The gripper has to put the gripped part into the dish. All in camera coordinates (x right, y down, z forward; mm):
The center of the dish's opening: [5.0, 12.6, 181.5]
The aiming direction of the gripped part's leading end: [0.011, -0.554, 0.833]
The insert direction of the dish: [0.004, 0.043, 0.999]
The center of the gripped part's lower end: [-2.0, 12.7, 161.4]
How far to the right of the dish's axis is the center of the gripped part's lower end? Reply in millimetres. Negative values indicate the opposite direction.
-6.8
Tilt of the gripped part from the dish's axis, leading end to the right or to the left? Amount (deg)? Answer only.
0 deg
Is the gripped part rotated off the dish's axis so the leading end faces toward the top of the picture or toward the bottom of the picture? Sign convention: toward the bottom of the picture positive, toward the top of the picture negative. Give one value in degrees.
-36
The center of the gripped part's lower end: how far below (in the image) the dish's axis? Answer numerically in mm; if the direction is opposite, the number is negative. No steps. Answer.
0.9
